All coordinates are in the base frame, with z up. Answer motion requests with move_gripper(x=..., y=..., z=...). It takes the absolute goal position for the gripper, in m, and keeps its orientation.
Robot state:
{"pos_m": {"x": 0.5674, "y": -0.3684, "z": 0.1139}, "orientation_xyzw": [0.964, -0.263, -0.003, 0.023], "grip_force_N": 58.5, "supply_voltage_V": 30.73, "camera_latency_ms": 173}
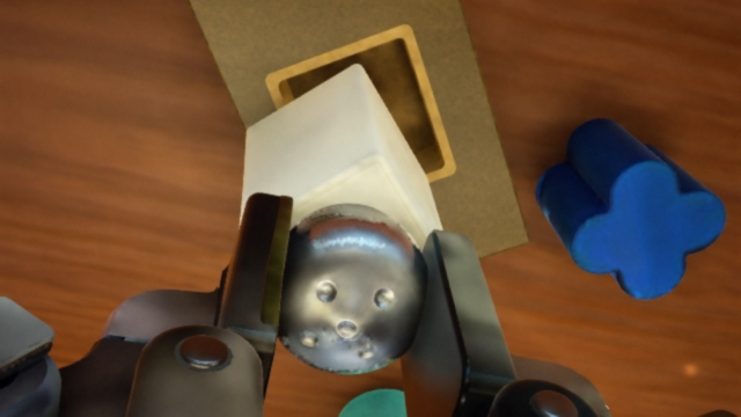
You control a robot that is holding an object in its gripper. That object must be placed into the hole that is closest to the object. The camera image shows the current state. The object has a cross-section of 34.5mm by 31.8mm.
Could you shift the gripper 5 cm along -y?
move_gripper(x=0.5674, y=-0.4184, z=0.1139)
